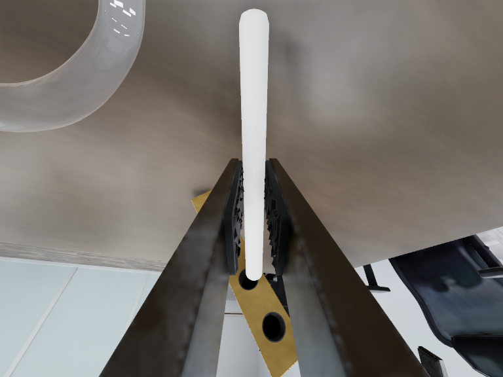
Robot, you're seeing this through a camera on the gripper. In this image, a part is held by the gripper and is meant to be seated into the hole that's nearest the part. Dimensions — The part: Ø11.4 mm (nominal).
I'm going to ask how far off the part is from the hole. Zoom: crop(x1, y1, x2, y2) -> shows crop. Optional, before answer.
crop(210, 210, 310, 310)
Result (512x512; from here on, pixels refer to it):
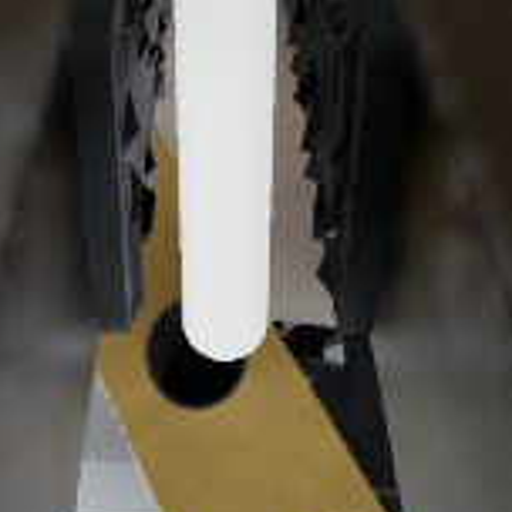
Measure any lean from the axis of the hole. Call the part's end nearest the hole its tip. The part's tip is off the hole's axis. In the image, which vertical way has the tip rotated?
Down
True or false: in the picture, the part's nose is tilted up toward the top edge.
False
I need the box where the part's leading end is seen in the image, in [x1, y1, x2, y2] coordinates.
[183, 289, 266, 363]
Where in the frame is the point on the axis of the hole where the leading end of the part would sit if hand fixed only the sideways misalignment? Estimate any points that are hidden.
(195, 343)
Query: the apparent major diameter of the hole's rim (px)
105 px
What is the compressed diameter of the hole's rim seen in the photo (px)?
94 px
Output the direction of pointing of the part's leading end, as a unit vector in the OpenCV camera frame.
[0.01, 0.90, 0.43]
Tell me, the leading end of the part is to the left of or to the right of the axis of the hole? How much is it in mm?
right, 4.1 mm
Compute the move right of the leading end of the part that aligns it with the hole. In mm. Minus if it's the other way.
-4.1
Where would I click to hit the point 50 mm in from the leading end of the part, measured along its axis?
(225, 24)
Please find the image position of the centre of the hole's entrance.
(196, 350)
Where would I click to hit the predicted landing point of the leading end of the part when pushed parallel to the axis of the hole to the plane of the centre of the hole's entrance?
(225, 332)
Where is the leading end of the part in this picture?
(225, 325)
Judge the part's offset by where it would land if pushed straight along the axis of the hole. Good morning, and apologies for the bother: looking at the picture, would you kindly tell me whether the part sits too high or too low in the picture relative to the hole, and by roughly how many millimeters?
Too high, by 2.2 mm
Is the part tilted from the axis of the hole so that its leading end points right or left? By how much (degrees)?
left, 1 deg
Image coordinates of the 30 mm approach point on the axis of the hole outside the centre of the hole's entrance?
(185, 292)
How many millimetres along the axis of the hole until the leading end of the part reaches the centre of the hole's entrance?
Can't tell exactly when looking along the axis: about 0 to 12 mm. A look from the side would help.
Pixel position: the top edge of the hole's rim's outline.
(197, 299)
